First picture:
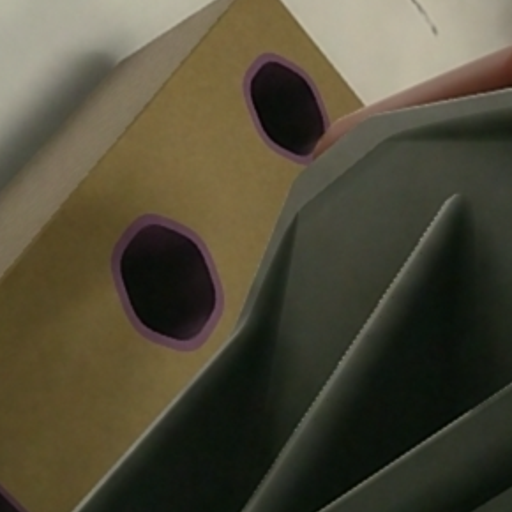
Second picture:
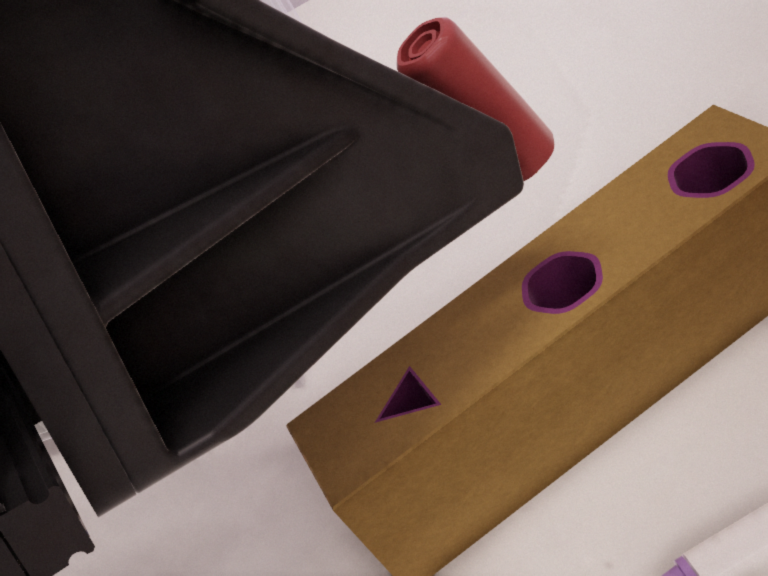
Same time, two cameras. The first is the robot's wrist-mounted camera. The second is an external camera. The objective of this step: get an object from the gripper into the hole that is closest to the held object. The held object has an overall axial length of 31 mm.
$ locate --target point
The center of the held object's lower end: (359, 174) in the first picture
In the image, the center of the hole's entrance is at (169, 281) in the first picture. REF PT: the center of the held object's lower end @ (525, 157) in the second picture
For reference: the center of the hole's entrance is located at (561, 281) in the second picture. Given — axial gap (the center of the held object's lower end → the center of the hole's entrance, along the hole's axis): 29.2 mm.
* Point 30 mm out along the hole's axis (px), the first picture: (352, 197)
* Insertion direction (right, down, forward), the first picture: [-0.72, 0.36, 0.60]
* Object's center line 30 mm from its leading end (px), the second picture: (422, 43)
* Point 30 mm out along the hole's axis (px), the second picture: (505, 168)
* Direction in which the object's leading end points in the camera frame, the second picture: [0.64, 0.53, 0.56]
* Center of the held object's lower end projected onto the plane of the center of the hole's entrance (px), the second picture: (577, 268)
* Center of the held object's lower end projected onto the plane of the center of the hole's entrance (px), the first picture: (184, 258)
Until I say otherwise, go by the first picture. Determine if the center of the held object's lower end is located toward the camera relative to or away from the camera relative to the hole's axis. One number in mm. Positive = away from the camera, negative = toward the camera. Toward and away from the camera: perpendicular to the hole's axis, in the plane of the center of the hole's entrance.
3.9
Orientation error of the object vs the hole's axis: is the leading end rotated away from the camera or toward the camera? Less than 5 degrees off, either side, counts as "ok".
Away
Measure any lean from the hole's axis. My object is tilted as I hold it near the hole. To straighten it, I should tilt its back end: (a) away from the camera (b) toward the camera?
a
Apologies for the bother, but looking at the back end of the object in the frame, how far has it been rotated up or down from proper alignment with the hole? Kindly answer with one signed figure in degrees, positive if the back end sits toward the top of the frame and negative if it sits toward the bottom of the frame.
-3°
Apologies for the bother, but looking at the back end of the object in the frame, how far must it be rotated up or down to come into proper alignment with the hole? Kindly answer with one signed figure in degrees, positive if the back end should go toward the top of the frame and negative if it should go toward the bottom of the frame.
+3°
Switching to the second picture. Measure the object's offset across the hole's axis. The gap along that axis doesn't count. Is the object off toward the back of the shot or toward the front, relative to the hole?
Toward the back
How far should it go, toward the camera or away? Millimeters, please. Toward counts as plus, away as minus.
+1.5 mm
